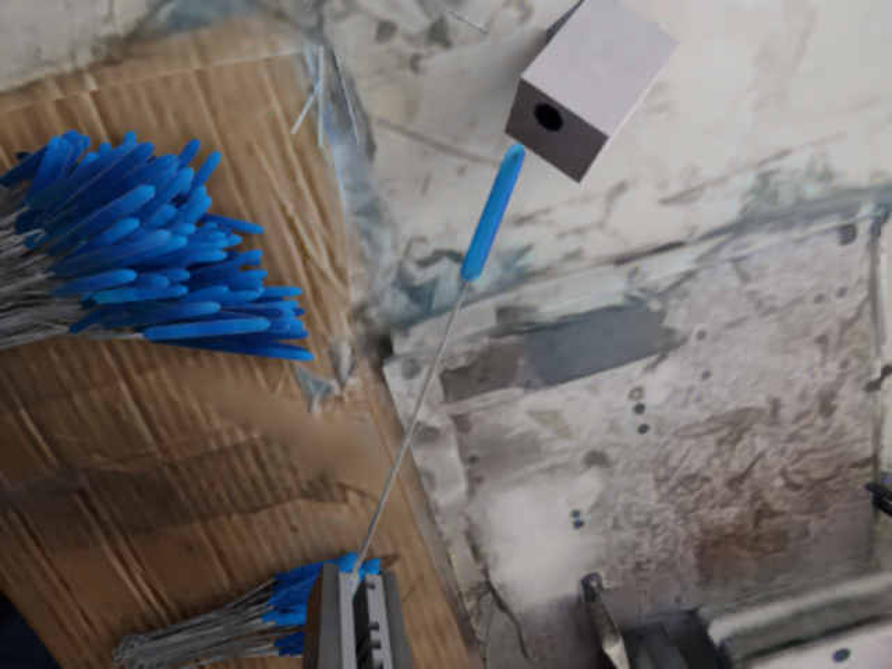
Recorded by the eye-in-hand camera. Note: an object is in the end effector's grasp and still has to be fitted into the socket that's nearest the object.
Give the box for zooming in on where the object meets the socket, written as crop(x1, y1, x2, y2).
crop(450, 70, 630, 250)
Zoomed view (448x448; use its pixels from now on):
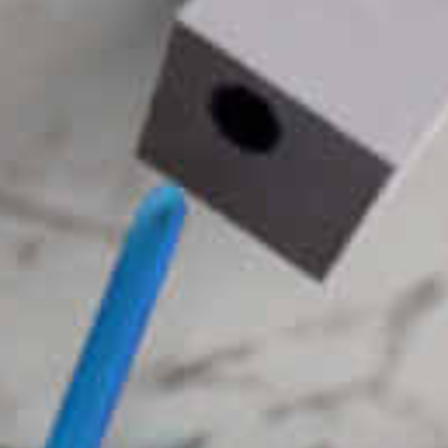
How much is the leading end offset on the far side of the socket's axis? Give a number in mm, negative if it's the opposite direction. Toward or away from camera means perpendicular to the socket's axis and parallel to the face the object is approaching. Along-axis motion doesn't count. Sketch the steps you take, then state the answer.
Leading end at (171, 190), socket at (244, 119)
Gap along the axis ≈ 12.1 mm
Pushed straight in, it lands at (227, 120)
Its miss has a component of 12.7 px away from the camera
Scale that way ≈ 5.56 px/mm
Offset = 12.7 / 5.56 = 2.3 mm
Answer: +2.3
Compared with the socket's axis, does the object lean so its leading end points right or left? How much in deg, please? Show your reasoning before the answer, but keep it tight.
Leading end at (171, 190)
30 mm back along its center line: (85, 412)
If it were straight, that would be at (22, 375)
The difference has a component of 72.5 px right
At about 8.94 px/mm, that's 72.5 / 8.94 = 8.1 mm
Its back end leans asin(8.1 / 30) = 16° that way, so its leading end points left
Answer: 16° left
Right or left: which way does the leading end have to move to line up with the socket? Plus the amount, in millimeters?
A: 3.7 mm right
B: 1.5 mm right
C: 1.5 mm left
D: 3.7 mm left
B
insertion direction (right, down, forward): [0.59, -0.78, 0.23]
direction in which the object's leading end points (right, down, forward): [0.35, -0.91, 0.22]
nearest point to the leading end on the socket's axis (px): (188, 190)
